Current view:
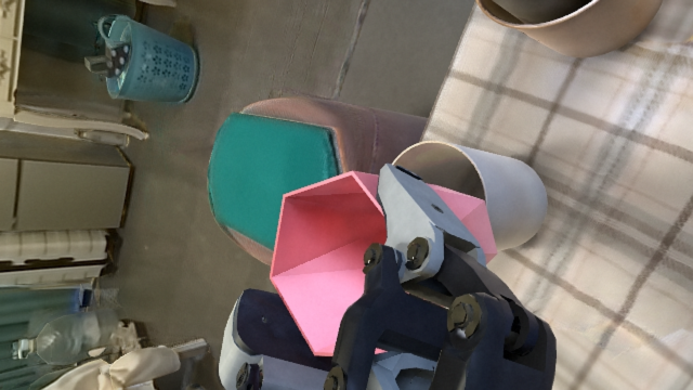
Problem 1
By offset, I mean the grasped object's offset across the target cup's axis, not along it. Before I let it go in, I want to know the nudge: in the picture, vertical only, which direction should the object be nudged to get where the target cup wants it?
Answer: Up

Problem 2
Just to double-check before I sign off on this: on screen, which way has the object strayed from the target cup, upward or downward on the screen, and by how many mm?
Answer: Downward, 18.0 mm

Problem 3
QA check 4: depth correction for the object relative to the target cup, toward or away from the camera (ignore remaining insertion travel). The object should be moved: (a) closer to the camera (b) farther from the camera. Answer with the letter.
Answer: b

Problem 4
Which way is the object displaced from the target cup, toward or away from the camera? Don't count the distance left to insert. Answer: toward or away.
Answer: toward

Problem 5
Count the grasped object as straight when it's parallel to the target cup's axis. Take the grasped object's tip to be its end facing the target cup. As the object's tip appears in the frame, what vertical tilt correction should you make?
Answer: Tip tilted down

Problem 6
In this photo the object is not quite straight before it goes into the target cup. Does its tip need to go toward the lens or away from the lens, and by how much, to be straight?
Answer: Toward the lens, 5°

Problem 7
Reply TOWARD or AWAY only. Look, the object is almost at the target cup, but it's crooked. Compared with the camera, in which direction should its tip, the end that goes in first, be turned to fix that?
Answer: TOWARD
